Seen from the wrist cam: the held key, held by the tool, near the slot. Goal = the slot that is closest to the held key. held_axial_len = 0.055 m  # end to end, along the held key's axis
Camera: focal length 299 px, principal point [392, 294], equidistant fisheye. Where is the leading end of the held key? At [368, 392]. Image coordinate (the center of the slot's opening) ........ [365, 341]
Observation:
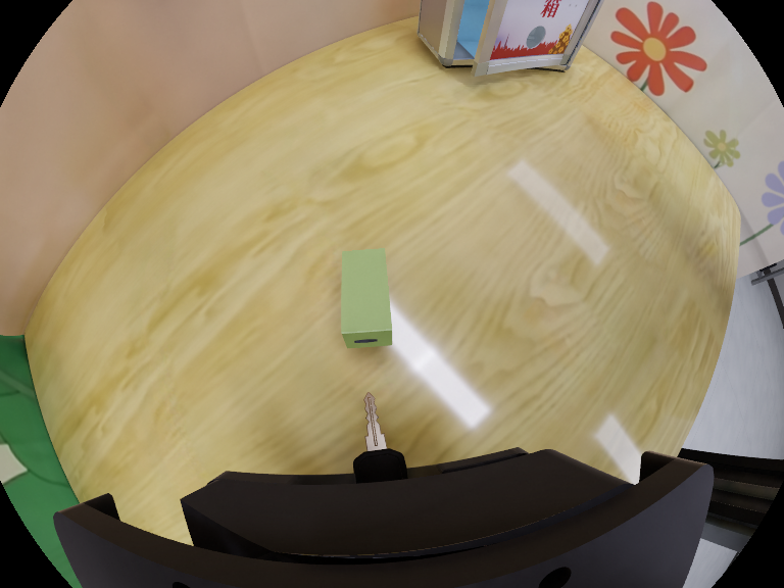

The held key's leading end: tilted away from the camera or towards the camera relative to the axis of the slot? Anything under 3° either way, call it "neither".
neither

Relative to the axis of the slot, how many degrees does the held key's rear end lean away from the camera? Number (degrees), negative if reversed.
2

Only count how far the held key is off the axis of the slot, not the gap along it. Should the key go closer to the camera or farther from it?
Closer

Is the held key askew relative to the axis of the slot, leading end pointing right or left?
Left

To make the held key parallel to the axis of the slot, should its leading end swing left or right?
Right

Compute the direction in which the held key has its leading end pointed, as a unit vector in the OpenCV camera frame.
[-0.16, -0.85, 0.50]

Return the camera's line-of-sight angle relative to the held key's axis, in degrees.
78

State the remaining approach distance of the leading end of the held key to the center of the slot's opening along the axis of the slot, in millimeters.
23 mm

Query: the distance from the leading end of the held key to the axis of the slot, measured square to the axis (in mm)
2
